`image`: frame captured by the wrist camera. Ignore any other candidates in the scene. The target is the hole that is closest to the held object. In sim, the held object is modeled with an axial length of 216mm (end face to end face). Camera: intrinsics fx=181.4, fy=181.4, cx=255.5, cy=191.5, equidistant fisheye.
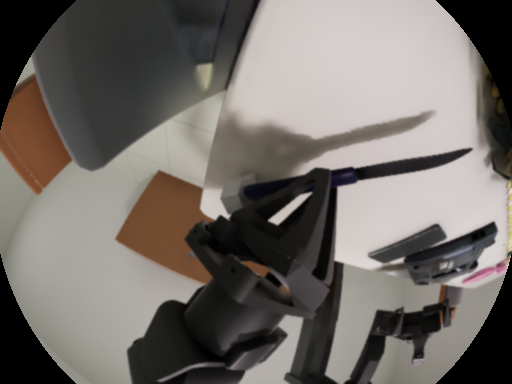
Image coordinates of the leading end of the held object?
[246, 195]
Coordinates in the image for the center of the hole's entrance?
[249, 195]
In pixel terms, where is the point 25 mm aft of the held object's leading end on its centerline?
[266, 191]
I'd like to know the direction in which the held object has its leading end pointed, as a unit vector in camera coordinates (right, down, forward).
[-0.78, 0.15, 0.60]
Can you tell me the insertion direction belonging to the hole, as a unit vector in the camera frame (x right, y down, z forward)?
[-0.82, 0.16, 0.55]
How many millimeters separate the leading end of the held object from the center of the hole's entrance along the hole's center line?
1 mm
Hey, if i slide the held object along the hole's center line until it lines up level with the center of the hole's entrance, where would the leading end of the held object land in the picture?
[245, 195]
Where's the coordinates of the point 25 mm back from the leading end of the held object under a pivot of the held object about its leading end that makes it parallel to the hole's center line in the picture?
[267, 191]
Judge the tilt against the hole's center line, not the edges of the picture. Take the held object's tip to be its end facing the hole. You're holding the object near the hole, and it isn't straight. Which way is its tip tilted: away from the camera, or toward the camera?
away
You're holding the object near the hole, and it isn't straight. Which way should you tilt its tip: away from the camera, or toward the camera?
toward
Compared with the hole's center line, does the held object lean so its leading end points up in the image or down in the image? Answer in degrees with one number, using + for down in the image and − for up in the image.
0
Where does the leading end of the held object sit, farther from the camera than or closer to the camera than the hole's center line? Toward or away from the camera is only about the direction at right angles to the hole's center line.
closer
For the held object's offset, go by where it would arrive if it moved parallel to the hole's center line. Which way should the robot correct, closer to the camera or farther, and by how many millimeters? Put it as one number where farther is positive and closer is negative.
+7 mm
